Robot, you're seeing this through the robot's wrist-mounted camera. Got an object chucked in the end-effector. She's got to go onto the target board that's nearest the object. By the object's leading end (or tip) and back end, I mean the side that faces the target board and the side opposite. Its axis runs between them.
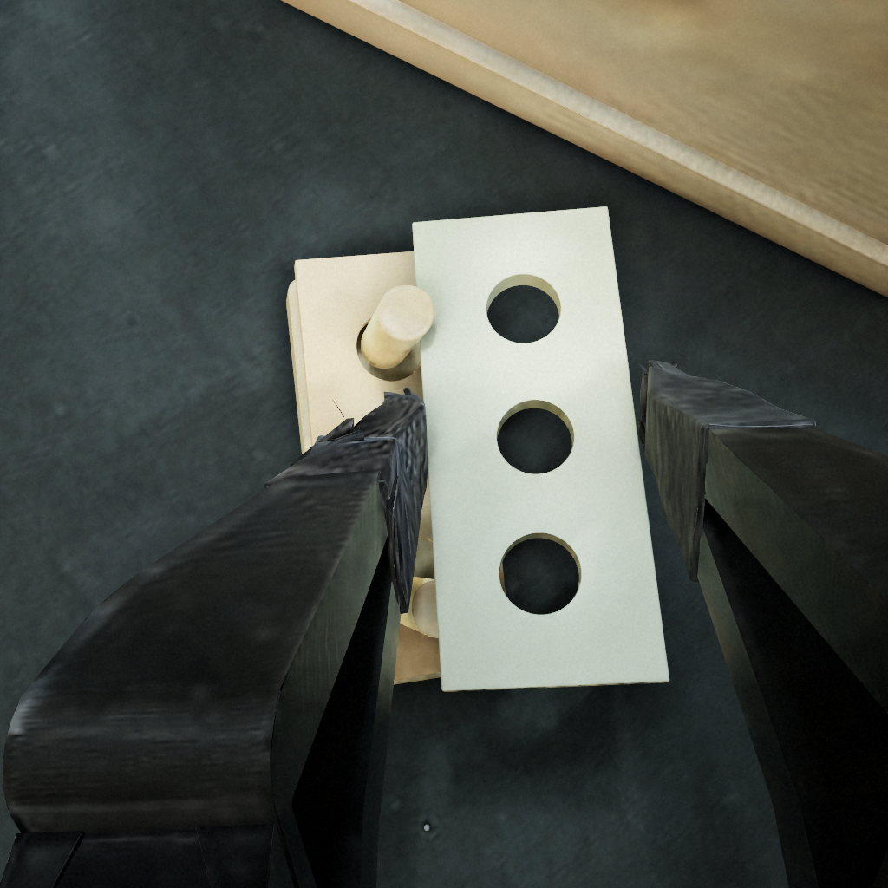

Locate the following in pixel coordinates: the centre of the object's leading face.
(531, 443)
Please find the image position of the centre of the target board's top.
(405, 463)
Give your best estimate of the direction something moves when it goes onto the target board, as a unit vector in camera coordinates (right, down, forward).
[-0.19, 0.07, 0.98]
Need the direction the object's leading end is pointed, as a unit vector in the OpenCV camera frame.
[0.05, 0.27, 0.96]
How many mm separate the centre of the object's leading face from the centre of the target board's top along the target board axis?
Hard to tell from nearly end-on: about 7 to 25 mm. A look from the side would help.
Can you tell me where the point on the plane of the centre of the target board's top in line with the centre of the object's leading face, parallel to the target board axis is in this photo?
(496, 452)
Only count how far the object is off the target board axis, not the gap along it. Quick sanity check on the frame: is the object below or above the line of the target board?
Above
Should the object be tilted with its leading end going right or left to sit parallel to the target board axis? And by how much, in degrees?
Left, 13.7 degrees
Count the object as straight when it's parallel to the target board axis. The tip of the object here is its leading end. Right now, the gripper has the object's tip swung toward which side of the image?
Right
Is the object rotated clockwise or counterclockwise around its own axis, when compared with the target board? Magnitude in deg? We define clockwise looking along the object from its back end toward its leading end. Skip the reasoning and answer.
Clockwise, 3.0 degrees
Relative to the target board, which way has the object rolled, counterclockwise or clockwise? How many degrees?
Clockwise, 3.0 degrees
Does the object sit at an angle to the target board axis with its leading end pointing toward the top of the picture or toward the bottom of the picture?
Down
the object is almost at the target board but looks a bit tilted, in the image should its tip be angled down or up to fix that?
its tip should be angled up.
